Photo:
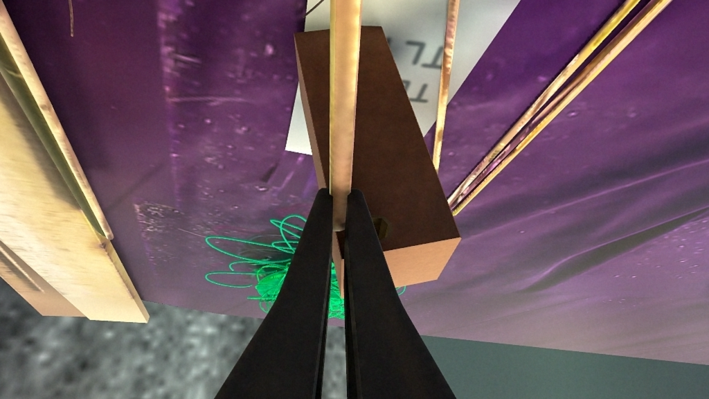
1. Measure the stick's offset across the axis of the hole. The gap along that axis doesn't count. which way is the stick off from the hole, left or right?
left
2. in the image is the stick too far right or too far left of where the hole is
too far left
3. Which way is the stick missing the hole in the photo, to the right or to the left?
It's missing it to the left.
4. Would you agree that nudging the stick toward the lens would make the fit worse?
Yes
